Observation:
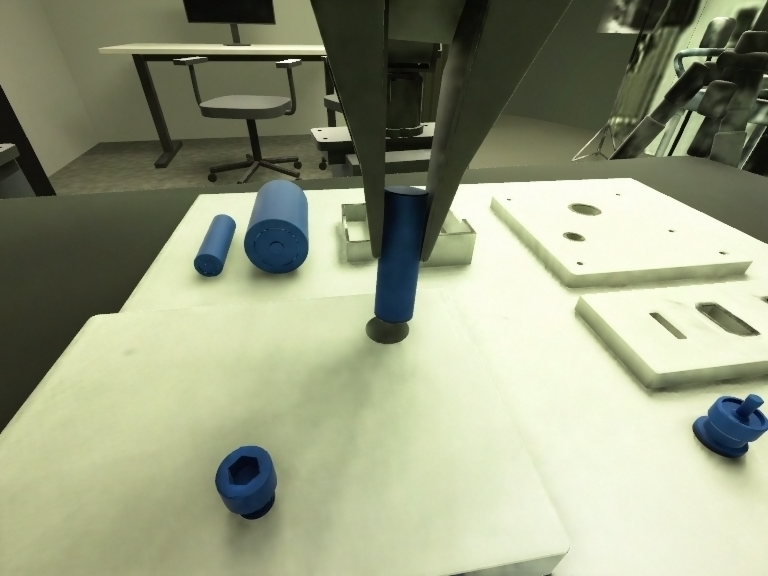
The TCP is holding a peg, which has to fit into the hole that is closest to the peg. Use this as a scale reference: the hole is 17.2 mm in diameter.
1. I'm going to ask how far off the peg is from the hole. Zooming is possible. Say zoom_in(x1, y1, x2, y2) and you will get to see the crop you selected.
zoom_in(280, 160, 510, 390)
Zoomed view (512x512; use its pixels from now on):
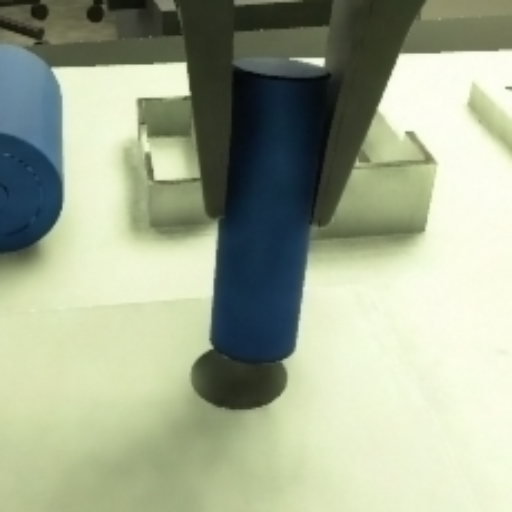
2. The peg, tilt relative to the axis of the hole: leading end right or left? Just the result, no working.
Left
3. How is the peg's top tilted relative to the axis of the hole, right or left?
Right
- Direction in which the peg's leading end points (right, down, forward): [-0.08, 0.90, 0.44]
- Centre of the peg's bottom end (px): [252, 343]
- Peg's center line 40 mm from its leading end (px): [275, 125]
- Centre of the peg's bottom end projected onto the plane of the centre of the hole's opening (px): [251, 360]
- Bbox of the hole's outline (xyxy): [191, 344, 286, 409]
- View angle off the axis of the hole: 48 degrees
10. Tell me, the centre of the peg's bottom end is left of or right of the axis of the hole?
Right
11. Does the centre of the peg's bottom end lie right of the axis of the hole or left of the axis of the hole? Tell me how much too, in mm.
Right, 2.3 mm
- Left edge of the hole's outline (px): [190, 373]
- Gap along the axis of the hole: 4.2 mm
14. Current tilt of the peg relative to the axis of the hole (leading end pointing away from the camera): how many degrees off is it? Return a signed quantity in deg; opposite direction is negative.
-10
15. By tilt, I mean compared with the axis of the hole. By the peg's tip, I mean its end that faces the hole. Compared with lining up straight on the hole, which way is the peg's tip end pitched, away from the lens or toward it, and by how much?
Toward the lens, 10°
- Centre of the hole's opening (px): [238, 375]
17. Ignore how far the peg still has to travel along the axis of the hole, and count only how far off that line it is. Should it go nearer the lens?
Yes
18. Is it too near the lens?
No
